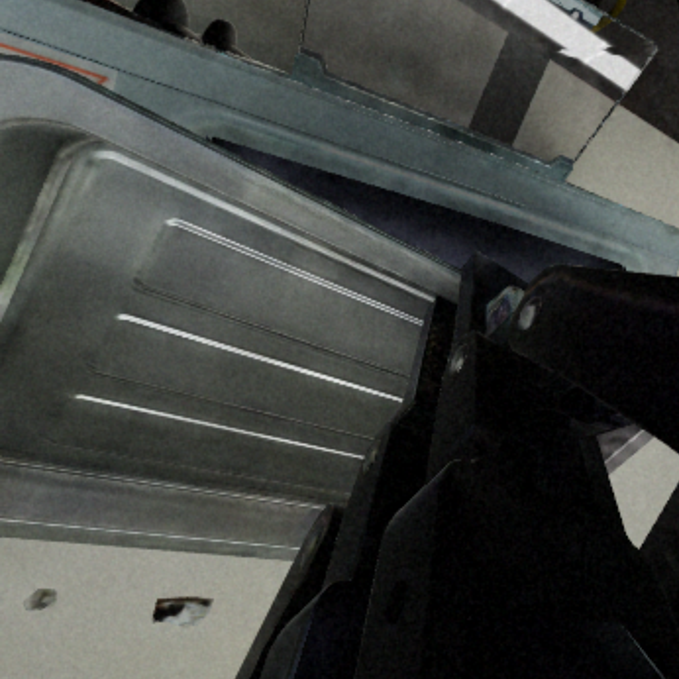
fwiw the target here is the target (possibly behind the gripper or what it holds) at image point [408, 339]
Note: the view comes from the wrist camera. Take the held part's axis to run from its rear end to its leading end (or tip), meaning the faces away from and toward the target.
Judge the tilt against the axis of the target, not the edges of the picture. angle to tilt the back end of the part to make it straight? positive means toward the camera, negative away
+13°
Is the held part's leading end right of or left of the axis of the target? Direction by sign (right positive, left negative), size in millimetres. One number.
-17.5
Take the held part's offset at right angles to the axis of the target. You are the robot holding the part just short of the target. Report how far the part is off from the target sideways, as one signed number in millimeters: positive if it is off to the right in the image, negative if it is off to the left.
-17.5 mm
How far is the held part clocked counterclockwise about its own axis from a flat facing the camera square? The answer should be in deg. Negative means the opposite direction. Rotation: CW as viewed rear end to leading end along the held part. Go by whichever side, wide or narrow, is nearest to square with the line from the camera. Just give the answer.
-24
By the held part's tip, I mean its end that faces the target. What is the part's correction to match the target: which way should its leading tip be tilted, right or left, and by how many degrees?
Left, 3 degrees
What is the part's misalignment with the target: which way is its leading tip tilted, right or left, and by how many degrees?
Right, 3 degrees
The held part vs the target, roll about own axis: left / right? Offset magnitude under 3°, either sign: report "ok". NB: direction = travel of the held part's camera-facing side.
right
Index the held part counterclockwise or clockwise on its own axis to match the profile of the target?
counterclockwise
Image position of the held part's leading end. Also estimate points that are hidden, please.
(361, 407)
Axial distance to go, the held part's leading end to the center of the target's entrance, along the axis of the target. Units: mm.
38.8 mm
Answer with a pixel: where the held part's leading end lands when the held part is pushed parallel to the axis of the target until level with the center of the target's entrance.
(370, 342)
